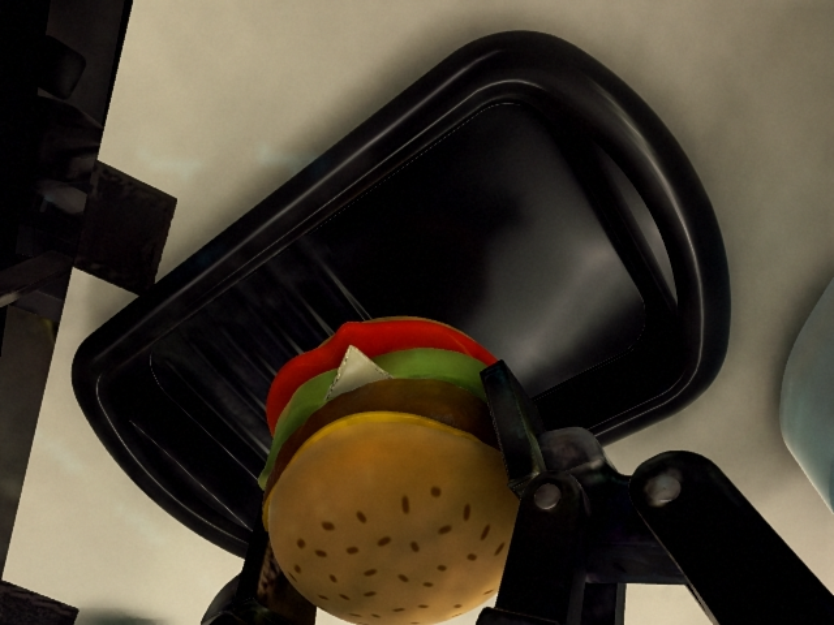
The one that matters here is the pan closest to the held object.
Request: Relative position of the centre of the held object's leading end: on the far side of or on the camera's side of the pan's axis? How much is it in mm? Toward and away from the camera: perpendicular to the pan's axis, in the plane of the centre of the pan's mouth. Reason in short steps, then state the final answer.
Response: Leading end at (400, 400), pan at (375, 383)
Gap along the axis ≈ 23.2 mm
Pushed straight in, it lands at (406, 365)
Its miss has a component of 24.7 px towards the camera
Scale that way ≈ 2.22 px/mm
Offset = 24.7 / 2.22 = 11.1 mm
Answer: camera's side, 11.1 mm

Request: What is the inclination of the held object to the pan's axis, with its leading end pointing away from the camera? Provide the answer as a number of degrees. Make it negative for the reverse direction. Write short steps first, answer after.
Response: Leading end at (400, 400)
50 mm back along its center line: (406, 542)
If it were straight, that would be at (381, 523)
The difference has a component of 17.3 px away from the camera
At about 2.96 px/mm, that's 17.3 / 2.96 = 5.8 mm
Its back end leans asin(5.8 / 50) = 7° that way, so its leading end points towards the camera
Answer: -7

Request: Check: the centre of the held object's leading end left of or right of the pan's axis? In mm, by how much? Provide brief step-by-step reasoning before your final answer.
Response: Leading end at (400, 400), pan at (375, 383)
Gap along the axis ≈ 23.2 mm
Pushed straight in, it lands at (406, 365)
Its miss has a component of 26.6 px right
Scale that way ≈ 2.62 px/mm
Offset = 26.6 / 2.62 = 10.2 mm
Answer: right, 10.2 mm

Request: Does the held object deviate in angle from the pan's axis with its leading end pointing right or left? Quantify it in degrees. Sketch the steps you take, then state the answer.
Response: Leading end at (400, 400)
50 mm back along its center line: (406, 542)
If it were straight, that would be at (381, 523)
The difference has a component of 29.5 px right
At about 4.13 px/mm, that's 29.5 / 4.13 = 7.1 mm
Its back end leans asin(7.1 / 50) = 8° that way, so its leading end points left
Answer: left, 8°

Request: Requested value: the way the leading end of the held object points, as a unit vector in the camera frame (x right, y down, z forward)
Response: [-0.05, -0.54, 0.84]

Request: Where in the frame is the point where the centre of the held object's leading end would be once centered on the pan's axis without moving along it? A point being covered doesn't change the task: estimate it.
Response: (365, 421)
